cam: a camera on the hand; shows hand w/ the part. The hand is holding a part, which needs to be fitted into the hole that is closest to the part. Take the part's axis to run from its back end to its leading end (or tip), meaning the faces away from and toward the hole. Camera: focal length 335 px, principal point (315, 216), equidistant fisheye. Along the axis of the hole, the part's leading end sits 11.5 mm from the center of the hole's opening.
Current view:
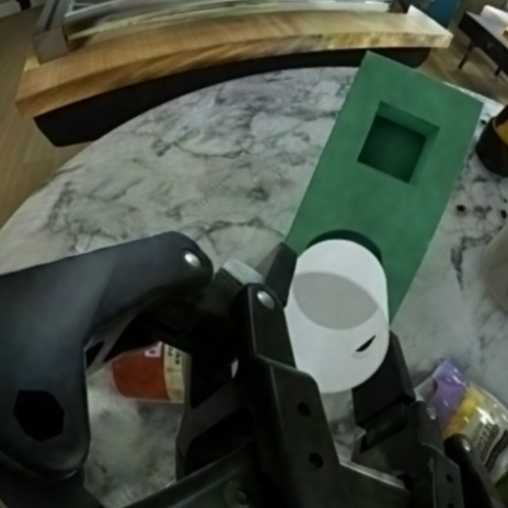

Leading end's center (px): (337, 286)
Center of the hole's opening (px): (340, 276)
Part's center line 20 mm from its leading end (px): (331, 303)
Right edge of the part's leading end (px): (387, 288)
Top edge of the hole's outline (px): (341, 229)
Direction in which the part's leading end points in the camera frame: [0.19, -0.14, 0.97]
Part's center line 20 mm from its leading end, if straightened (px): (335, 300)
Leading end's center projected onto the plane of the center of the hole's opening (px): (338, 280)
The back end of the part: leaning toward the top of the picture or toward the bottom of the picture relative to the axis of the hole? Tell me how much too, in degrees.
4° down
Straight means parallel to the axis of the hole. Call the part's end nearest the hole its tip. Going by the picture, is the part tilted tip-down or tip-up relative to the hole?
tip-up
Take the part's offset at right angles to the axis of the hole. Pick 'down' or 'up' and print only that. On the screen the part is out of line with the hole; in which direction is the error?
down
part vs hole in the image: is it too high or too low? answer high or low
low
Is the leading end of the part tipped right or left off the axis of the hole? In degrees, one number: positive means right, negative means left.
5
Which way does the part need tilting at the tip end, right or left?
Left
